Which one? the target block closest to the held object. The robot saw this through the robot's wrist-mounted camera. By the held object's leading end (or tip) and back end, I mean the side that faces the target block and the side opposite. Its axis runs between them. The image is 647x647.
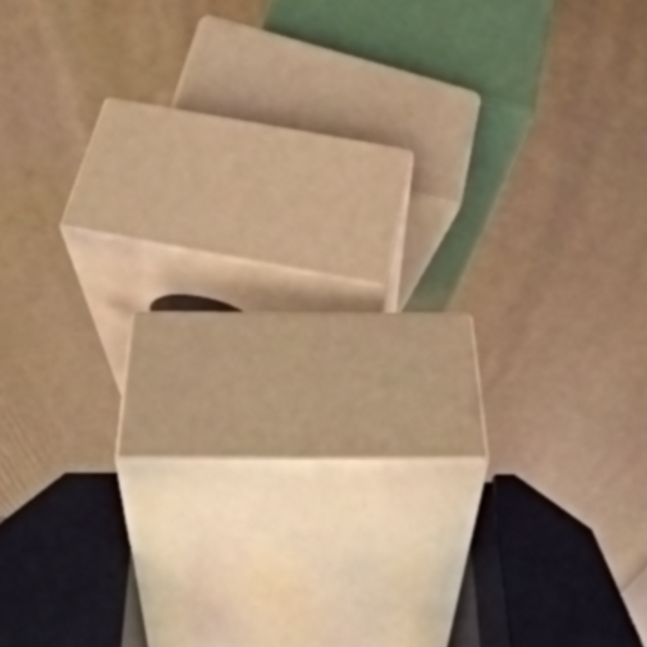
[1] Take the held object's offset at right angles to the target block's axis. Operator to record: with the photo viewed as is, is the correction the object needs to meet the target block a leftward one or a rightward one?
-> Leftward
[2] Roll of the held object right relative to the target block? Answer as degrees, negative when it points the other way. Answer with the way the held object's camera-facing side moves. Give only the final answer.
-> 0
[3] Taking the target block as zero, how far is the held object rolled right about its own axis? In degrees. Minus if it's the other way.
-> 0
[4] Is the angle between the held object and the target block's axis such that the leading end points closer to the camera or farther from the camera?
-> farther
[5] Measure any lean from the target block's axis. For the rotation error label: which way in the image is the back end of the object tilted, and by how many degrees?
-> Right, 11°
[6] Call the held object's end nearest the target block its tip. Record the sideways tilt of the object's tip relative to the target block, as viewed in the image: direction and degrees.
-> Left, 11°
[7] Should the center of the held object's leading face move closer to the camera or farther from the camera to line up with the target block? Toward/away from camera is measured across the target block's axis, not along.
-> farther
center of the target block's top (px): (238, 388)
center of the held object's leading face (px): (298, 487)
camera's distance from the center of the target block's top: 14.0 cm
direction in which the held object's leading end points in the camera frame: [-0.02, -0.73, 0.68]
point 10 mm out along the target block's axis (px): (215, 477)
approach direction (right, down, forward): [0.21, -0.84, 0.49]
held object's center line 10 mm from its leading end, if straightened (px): (276, 583)
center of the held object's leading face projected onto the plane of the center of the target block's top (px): (317, 402)
